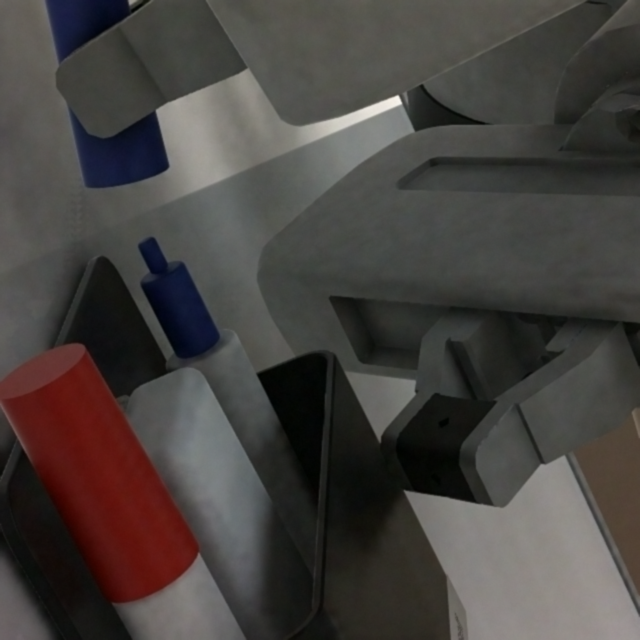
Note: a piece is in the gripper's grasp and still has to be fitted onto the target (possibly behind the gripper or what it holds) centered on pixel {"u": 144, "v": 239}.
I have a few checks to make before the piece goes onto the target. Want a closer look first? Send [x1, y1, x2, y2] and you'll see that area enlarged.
[80, 110, 250, 280]
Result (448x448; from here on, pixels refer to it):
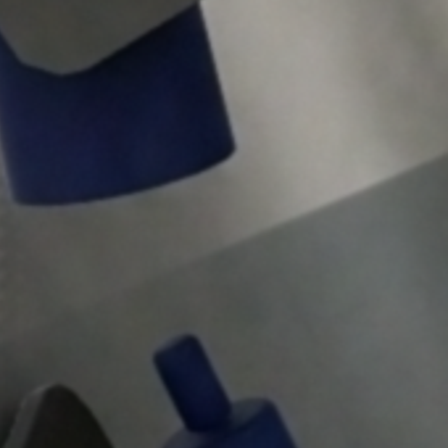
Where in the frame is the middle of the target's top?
(171, 342)
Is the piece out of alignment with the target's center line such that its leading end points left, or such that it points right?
left
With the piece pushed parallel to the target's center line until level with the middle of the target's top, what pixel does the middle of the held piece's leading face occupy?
(208, 333)
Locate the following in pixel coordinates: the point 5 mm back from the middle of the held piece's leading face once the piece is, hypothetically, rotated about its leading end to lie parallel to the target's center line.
(94, 118)
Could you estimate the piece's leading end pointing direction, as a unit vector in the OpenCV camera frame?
[0.19, 0.94, 0.29]
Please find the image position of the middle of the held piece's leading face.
(123, 171)
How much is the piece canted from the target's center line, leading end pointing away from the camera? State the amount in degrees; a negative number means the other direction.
-1
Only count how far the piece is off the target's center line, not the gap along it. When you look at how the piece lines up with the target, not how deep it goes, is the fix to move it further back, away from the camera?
Yes
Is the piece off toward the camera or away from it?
toward
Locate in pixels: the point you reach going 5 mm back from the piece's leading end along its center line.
(109, 113)
